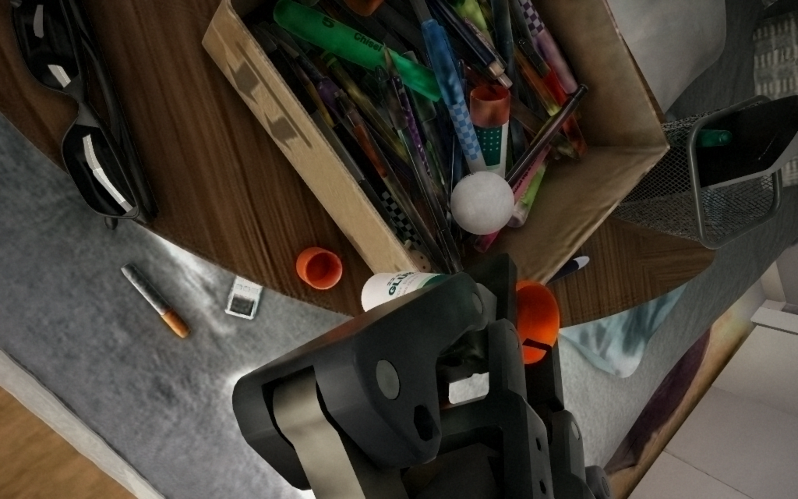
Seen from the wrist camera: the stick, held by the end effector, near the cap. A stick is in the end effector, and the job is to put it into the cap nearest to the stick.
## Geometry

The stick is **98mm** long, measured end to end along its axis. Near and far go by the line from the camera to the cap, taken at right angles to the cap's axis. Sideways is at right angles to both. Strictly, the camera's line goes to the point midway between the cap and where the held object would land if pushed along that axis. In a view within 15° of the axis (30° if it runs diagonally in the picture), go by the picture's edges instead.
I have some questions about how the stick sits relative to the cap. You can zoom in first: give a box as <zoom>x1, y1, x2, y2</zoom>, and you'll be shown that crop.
<zoom>280, 210, 430, 360</zoom>
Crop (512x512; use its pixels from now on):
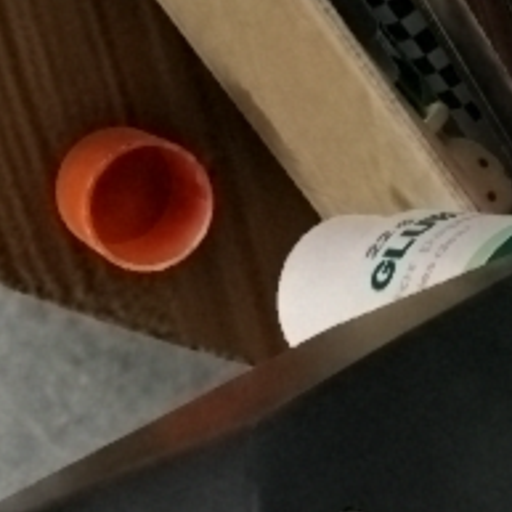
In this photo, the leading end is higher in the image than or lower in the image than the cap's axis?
Higher
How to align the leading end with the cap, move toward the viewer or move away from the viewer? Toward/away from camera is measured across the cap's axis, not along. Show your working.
Leading end at [351, 296], cap at [149, 205]
Gap along the axis ≈ 103.8 mm
Pushed straight in, it lands at [142, 187]
Its miss has a component of 15.7 px toward the viewer
Scale that way ≈ 4.83 px/mm
Offset = 15.7 / 4.83 = 3.3 mm
Answer: Away
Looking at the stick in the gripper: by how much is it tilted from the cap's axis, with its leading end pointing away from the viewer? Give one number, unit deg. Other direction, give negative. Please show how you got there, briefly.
Leading end at [351, 296]
10 mm back along its center line: [386, 302]
If it were straight, that would be at [380, 311]
The difference has a component of 1.4 px away from the viewer
At about 6.45 px/mm, that's 1.4 / 6.45 = 0.2 mm
Its tail end leans asin(0.2 / 10) = 1° that way, so its leading end points toward the viewer
Answer: -1
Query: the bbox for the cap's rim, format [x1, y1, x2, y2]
[90, 146, 207, 265]
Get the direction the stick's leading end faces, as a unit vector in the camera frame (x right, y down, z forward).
[-0.51, 0.00, 0.86]
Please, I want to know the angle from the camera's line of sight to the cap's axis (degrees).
19
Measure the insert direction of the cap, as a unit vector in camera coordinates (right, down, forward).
[-0.43, -0.12, 0.90]
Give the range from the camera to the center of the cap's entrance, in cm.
34.3 cm
